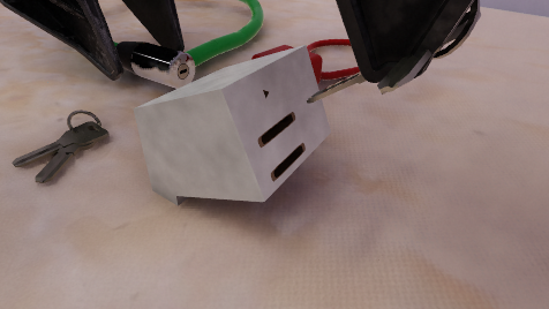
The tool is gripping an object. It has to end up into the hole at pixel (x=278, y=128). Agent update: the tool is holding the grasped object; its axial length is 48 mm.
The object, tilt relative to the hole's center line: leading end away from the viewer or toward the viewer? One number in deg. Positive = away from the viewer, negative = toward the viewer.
4
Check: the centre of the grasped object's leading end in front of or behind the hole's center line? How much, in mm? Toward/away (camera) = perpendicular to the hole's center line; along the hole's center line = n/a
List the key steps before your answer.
Leading end at (309, 100), hole at (278, 128)
Gap along the axis ≈ 10.1 mm
Pushed straight in, it lands at (282, 104)
Its miss has a component of 7.1 px away from the viewer
Scale that way ≈ 1.88 px/mm
Offset = 7.1 / 1.88 = 3.8 mm
So: 3.8 mm behind
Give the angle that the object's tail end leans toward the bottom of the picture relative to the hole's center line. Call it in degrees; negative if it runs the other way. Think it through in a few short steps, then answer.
Leading end at (309, 100)
30 mm back along its center line: (405, 56)
If it were straight, that would be at (413, 83)
The difference has a component of 27.6 px toward the top of the picture
At about 4.17 px/mm, that's 27.6 / 4.17 = 6.6 mm
Its tail end leans asin(6.6 / 30) = 13° that way, so its leading end points toward the bottom of the picture
So: -13
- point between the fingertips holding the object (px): (441, 54)
